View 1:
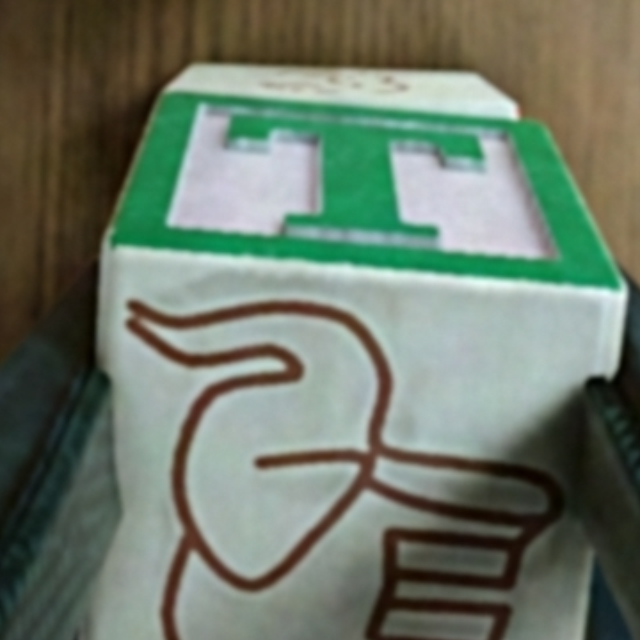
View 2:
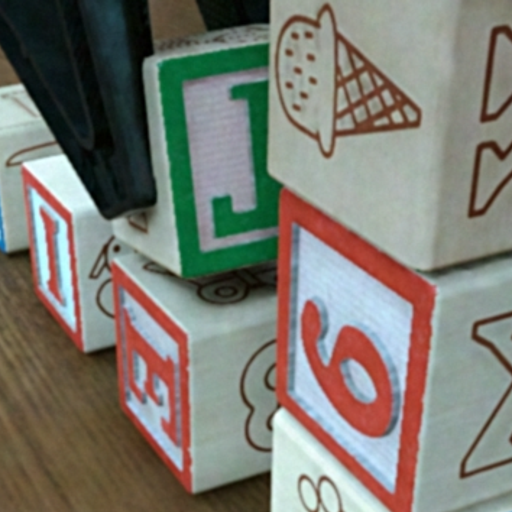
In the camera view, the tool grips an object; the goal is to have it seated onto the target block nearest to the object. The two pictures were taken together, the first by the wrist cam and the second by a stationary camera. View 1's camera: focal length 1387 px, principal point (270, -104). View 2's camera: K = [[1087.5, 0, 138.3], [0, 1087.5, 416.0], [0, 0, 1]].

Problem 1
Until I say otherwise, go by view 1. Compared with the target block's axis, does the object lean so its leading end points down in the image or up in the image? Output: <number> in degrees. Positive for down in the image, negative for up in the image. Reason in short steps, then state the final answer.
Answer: Leading end at (335, 286)
20 mm back along its center line: (339, 422)
If it were straight, that would be at (341, 361)
The difference has a component of 63.3 px down in the image
At about 15.93 px/mm, that's 63.3 / 15.93 = 4.0 mm
Its rear end leans asin(4.0 / 20) = 12° that way, so its leading end points up in the image
=> -12
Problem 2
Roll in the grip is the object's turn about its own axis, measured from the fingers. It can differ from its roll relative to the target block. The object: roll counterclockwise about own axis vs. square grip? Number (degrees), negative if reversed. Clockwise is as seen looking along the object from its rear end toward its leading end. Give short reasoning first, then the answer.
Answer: Across its leading end, its midline runs from (148, 269) to (524, 302)
Square in the fingers, that would run from (147, 288) to (525, 283)
So it's rolled about 6° clockwise
=> -6
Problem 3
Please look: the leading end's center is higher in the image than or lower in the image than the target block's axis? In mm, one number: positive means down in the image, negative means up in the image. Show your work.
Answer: Leading end at (335, 286), target block at (332, 280)
Gap along the axis ≈ 5.4 mm
Pushed straight on, it lands at (334, 270)
Its miss has a component of 10.4 px up in the image
Scale that way ≈ 12.35 px/mm
Offset = 10.4 / 12.35 = 0.8 mm
=> -0.8
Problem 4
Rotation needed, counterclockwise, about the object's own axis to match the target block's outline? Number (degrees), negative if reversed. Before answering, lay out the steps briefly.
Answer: Across its leading end, its midline runs from (148, 269) to (524, 302)
Matched to the target block, that would run from (147, 278) to (525, 293)
So it's rolled about 3° clockwise
=> 3
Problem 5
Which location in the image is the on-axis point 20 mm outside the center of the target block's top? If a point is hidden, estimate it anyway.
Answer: (336, 350)
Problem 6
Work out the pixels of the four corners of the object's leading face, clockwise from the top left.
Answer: (160, 85), (545, 118), (504, 479), (136, 445)
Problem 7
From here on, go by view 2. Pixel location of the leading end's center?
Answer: (234, 241)
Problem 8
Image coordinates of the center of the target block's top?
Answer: (232, 270)
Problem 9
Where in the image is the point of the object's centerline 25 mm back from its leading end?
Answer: (217, 73)
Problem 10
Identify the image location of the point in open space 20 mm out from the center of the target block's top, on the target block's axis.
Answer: (232, 147)
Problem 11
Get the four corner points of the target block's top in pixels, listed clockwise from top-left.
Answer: (108, 255), (270, 218), (367, 287), (186, 334)
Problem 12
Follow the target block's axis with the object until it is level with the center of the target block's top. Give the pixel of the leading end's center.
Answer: (234, 272)
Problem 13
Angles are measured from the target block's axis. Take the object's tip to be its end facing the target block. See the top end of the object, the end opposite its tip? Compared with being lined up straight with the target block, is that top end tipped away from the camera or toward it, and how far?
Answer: Away from the camera, 10 degrees.
